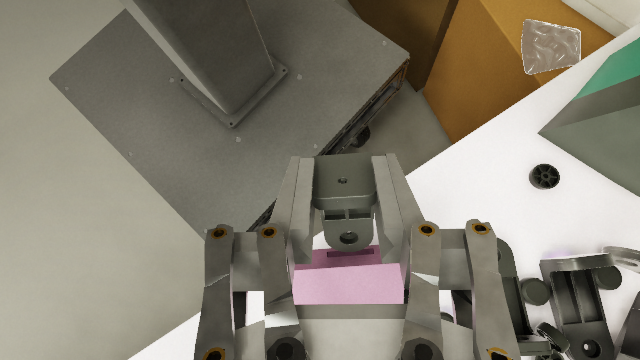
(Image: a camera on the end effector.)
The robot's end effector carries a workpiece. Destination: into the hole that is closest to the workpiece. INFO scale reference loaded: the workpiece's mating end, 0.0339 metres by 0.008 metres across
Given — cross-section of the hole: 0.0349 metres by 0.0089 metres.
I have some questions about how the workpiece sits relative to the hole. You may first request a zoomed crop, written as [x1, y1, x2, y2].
[300, 100, 470, 270]
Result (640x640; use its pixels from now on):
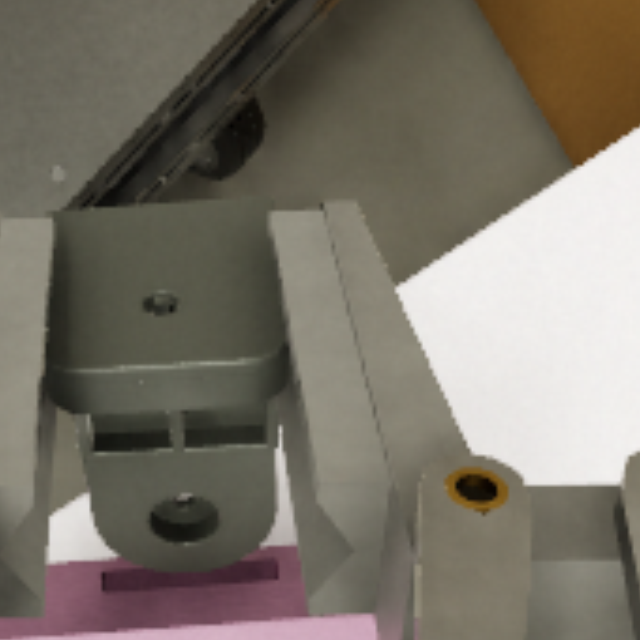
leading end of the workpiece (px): x=188, y=560
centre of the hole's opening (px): x=189, y=575
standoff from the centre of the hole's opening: 3.5 mm
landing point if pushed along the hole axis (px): x=189, y=576

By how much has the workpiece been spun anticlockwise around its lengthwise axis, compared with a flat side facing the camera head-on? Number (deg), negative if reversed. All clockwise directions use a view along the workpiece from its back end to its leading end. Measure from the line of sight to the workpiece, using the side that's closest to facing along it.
-1.7

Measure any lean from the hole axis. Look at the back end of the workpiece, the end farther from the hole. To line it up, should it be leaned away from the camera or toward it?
Away
